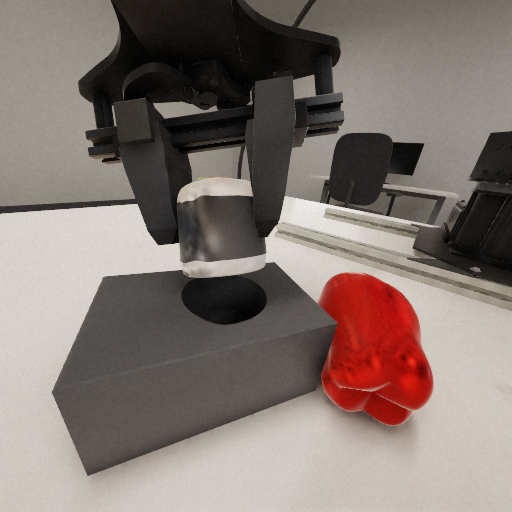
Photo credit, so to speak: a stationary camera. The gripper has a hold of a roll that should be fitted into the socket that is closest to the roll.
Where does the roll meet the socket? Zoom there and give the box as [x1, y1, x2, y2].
[100, 150, 320, 370]
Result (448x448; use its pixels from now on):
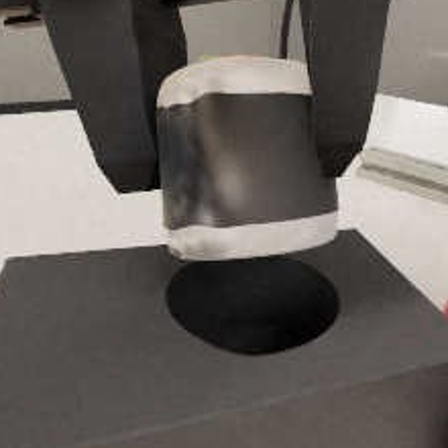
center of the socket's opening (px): (252, 293)
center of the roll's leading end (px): (254, 245)
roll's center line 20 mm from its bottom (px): (243, 147)
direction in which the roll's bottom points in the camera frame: [0.10, 0.99, 0.09]
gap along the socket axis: 12.3 mm
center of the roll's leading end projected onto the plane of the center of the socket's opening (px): (252, 295)
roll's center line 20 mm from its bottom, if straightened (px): (259, 150)
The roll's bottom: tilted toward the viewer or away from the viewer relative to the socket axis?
toward
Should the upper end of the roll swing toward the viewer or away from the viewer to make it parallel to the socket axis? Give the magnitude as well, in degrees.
20° toward
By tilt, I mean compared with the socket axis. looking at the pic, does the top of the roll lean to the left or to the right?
left
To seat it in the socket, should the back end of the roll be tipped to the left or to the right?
right
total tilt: 22°
